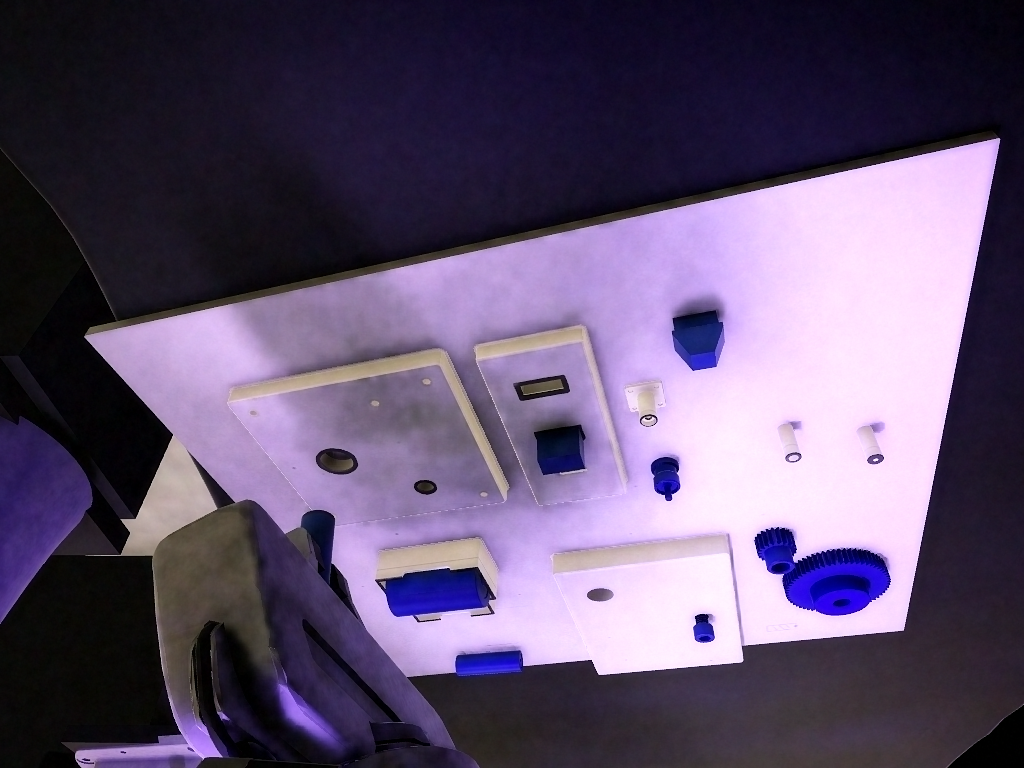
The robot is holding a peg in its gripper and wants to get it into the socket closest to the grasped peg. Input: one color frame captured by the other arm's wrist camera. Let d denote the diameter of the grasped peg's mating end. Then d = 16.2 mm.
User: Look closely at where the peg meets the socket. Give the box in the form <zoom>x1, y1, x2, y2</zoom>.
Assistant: <zoom>260, 430, 400, 570</zoom>
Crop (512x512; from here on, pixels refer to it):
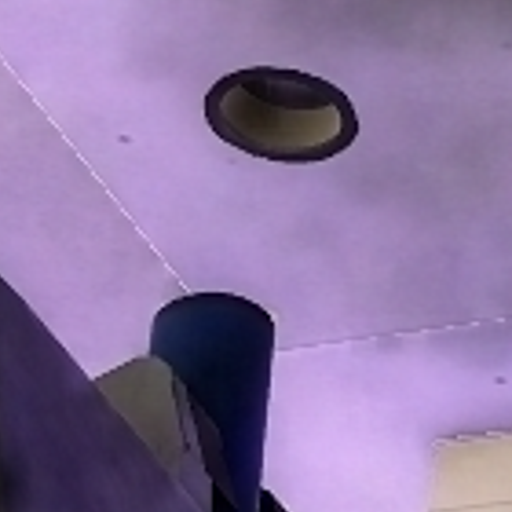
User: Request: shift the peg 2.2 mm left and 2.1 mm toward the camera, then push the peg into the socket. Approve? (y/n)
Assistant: No. That move goes the wrong way. Tilt the peg's rear end 6 degrees left and 5 degrees away from the camera, pivoting on its leading end. Shift the peg 2.2 mm right and 2.1 mm toward the camera. Then slide it straight in.
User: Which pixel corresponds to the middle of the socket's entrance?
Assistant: (281, 116)
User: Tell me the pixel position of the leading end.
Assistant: (213, 326)
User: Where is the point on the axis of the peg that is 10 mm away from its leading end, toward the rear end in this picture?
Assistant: (206, 388)
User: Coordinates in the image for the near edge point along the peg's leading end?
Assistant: (222, 289)
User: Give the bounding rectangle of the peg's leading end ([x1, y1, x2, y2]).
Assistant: [151, 289, 275, 363]
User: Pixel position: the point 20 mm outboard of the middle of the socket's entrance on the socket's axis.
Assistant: (253, 230)
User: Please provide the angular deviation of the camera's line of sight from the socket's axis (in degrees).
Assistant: 53
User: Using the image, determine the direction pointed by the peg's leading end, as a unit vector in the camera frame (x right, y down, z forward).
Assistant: [-0.09, -0.68, 0.73]
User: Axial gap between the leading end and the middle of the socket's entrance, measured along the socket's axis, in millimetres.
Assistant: 34.9 mm
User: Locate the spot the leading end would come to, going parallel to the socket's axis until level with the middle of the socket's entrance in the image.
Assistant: (263, 121)
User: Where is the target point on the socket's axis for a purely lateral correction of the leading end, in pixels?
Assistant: (231, 321)
